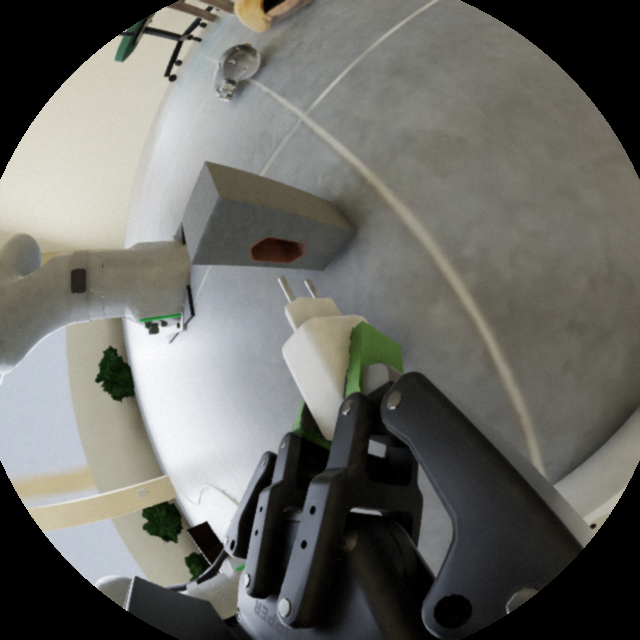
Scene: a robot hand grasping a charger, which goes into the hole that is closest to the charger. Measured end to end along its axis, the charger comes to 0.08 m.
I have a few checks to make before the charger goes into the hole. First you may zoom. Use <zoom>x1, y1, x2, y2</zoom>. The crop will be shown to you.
<zoom>200, 140, 430, 370</zoom>
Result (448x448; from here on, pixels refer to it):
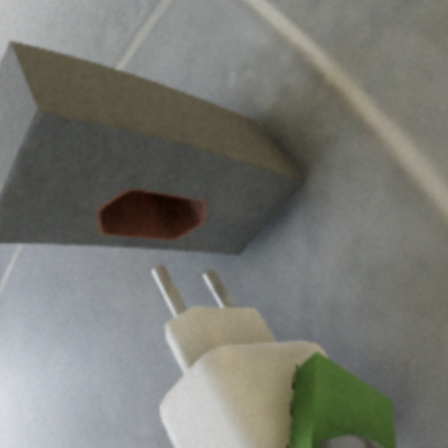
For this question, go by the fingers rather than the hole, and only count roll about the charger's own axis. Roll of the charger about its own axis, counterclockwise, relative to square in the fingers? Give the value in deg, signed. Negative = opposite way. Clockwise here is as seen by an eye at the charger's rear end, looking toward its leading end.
0
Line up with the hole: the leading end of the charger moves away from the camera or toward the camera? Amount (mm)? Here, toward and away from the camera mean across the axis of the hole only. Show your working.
Leading end at (185, 272), hole at (154, 216)
Gap along the axis ≈ 11.5 mm
Pushed straight in, it lands at (167, 242)
Its miss has a component of 28.4 px away from the camera
Scale that way ≈ 2.09 px/mm
Offset = 28.4 / 2.09 = 13.6 mm
Final answer: Toward, 13.6 mm
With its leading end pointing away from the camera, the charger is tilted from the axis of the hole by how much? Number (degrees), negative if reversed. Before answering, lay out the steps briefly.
If it were straight, the charger would be seen about 61° from end-on
It's seen about 57° from end-on
Its rear end leans 61 - 57 = 4° toward the camera, so its leading end points away from the camera
Final answer: 4
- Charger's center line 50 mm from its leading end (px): (274, 432)
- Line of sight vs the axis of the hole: 53 degrees
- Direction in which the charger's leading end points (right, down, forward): [-0.46, -0.81, 0.37]
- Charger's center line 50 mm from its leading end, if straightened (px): (277, 433)
